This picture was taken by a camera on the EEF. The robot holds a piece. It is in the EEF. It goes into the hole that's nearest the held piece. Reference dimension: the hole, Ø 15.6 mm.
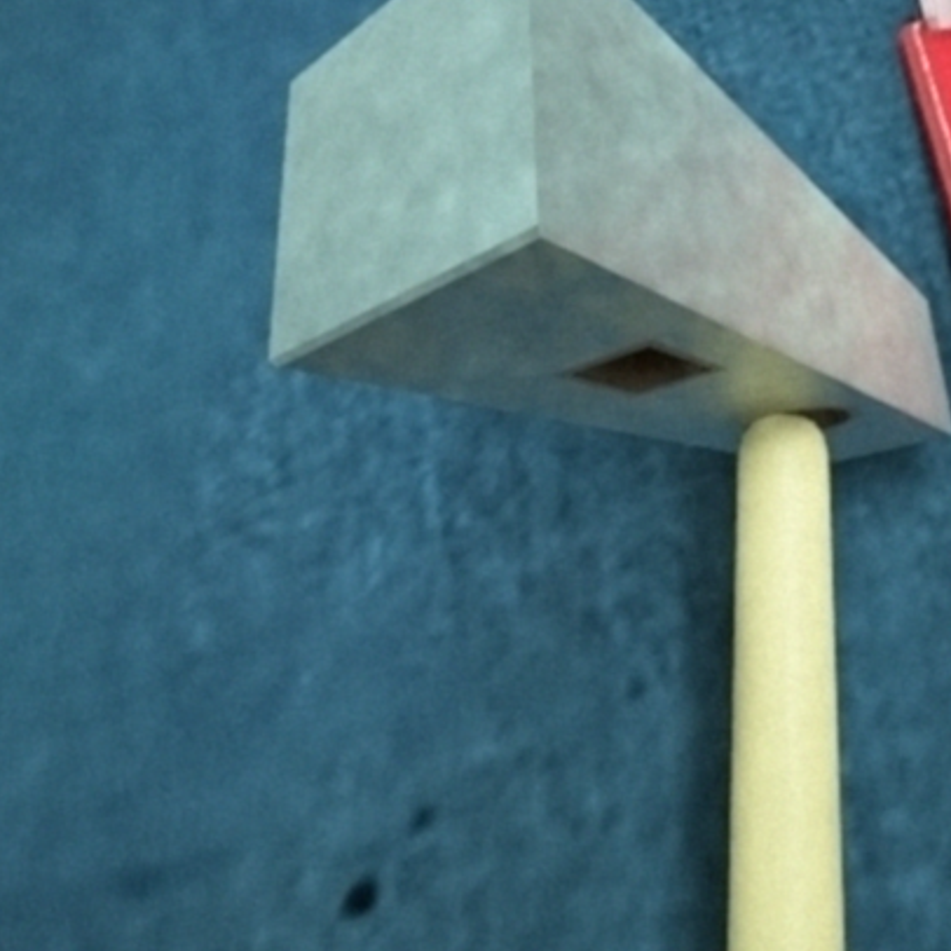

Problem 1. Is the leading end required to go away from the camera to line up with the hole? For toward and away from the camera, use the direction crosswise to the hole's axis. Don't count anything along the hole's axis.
yes
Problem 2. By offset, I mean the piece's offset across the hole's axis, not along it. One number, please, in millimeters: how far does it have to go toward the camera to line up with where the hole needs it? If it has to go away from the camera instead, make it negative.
-5.8 mm
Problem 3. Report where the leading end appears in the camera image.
(782, 416)
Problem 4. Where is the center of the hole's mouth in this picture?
(803, 422)
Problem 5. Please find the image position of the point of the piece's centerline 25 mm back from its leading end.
(784, 588)
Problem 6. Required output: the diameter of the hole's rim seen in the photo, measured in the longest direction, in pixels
98 px
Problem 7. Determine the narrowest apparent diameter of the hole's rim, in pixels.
22 px
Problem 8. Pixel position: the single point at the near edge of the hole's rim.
(802, 410)
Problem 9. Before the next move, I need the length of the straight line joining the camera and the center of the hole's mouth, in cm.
10.6 cm
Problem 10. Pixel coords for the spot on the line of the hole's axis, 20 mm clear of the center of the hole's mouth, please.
(822, 549)
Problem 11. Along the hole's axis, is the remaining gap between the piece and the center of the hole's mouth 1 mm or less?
yes
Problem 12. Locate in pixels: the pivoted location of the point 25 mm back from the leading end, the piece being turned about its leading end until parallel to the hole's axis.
(806, 587)
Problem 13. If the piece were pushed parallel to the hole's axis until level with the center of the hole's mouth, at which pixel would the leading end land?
(782, 416)
